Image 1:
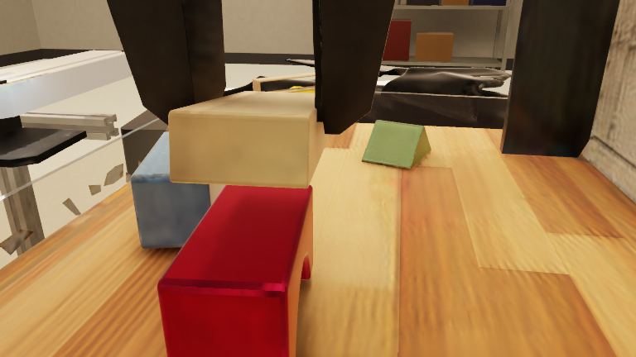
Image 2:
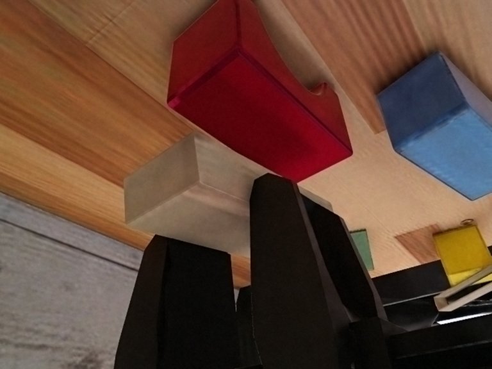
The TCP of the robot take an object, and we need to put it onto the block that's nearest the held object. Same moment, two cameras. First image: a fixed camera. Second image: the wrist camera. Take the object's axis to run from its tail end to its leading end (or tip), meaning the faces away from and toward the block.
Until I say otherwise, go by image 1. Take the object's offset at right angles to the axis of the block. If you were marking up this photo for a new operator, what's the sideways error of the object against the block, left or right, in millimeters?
Right, 6 mm
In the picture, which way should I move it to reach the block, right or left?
left
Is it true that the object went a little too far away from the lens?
No
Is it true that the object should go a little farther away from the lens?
Yes
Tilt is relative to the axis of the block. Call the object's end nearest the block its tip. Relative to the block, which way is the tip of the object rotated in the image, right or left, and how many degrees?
Left, 2 degrees
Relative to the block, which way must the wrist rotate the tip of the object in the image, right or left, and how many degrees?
Right, 2 degrees
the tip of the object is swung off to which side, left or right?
left
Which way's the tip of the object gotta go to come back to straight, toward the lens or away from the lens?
Away
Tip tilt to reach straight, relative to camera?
7° away from the camera.
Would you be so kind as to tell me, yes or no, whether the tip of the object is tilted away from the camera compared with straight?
No
